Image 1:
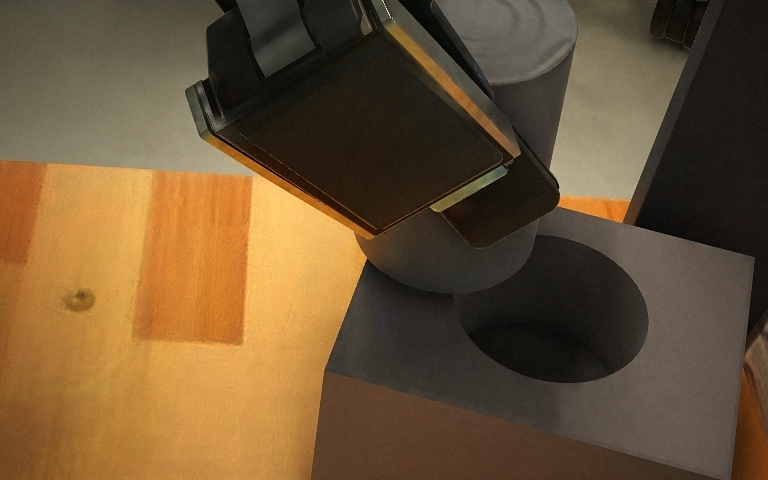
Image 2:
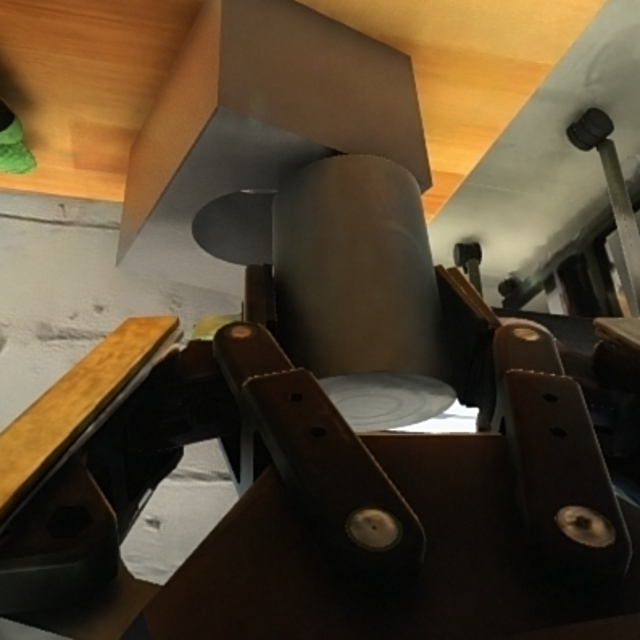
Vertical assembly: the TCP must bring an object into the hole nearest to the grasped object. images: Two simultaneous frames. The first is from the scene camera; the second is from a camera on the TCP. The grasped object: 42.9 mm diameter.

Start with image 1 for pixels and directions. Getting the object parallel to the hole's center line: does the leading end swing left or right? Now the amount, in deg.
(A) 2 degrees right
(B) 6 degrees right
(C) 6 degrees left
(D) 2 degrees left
D
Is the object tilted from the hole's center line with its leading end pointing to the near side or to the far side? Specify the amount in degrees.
far side, 1 degree
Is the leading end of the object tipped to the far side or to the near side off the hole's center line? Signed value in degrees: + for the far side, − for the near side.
1
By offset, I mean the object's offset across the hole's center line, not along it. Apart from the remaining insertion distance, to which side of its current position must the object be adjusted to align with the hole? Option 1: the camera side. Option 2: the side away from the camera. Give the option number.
1
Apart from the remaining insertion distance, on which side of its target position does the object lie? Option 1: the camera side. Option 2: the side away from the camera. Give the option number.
2
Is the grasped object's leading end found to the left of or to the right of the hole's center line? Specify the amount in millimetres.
left, 28.4 mm
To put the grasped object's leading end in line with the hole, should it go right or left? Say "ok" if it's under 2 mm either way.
right
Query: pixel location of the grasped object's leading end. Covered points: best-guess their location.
(443, 226)
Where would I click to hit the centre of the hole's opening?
(551, 305)
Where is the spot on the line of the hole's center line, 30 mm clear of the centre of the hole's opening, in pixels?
(577, 212)
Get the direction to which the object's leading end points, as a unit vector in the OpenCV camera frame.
[-0.07, 0.69, 0.72]
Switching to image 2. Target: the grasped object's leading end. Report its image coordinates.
(345, 204)
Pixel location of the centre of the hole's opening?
(261, 231)
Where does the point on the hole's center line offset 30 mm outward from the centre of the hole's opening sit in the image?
(262, 316)
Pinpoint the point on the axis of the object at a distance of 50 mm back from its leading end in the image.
(361, 363)
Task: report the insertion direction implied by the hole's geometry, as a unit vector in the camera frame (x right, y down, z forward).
[-0.01, -0.88, 0.48]
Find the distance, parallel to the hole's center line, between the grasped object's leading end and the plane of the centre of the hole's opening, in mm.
3.4 mm
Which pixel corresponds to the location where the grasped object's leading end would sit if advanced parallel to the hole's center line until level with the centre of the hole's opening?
(344, 194)
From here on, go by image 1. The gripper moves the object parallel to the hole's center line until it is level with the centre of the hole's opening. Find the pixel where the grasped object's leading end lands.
(441, 236)
